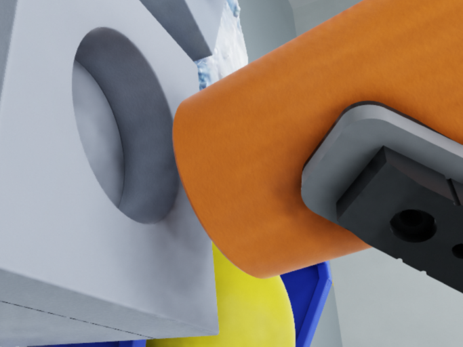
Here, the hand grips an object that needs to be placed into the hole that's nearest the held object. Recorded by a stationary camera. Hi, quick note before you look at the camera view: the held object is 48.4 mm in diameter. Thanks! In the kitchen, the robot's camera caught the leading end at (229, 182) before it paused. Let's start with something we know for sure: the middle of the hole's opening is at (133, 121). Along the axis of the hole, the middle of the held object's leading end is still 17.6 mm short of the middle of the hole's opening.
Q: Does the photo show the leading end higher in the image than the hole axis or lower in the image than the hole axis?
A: lower

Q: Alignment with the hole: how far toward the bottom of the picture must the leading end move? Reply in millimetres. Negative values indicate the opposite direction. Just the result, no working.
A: -21.1

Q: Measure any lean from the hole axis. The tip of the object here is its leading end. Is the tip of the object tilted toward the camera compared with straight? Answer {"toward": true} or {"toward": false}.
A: {"toward": false}

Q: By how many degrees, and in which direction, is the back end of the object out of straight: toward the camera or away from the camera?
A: 5°, toward the camera

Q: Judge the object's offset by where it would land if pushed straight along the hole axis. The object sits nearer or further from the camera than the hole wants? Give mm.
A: Further, 9.9 mm.

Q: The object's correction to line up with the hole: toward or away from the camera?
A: Toward

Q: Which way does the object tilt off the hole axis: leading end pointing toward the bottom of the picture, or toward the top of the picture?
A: down

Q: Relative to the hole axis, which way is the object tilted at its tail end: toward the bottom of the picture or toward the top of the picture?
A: up

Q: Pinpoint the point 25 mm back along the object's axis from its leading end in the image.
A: (320, 143)

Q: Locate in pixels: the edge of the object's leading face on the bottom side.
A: (273, 274)

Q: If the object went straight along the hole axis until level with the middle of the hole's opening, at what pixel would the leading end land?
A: (169, 194)

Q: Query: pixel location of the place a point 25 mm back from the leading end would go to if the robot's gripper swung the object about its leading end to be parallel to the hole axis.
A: (330, 161)
